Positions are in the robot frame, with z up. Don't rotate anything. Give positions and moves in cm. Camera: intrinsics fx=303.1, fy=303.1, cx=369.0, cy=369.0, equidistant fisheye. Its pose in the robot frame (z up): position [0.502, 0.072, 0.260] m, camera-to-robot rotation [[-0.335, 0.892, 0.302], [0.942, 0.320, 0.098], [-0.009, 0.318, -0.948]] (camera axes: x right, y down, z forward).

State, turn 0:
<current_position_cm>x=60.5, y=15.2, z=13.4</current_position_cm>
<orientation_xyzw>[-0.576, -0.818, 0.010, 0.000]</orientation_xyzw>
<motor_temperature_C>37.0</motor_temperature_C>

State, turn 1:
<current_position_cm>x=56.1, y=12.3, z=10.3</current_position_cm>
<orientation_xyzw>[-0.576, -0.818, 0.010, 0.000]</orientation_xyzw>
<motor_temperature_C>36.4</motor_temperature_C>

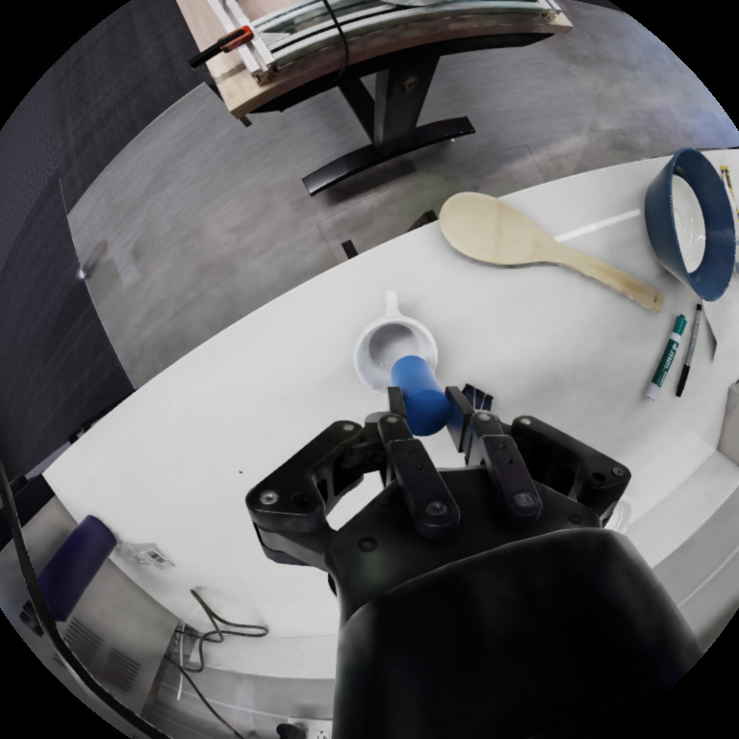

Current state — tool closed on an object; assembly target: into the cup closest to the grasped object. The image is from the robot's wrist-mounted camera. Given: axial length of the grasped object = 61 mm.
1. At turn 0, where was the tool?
x=60.5, y=15.2, z=13.4

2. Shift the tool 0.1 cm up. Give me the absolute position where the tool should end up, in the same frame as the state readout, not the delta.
x=56.1, y=12.3, z=10.4
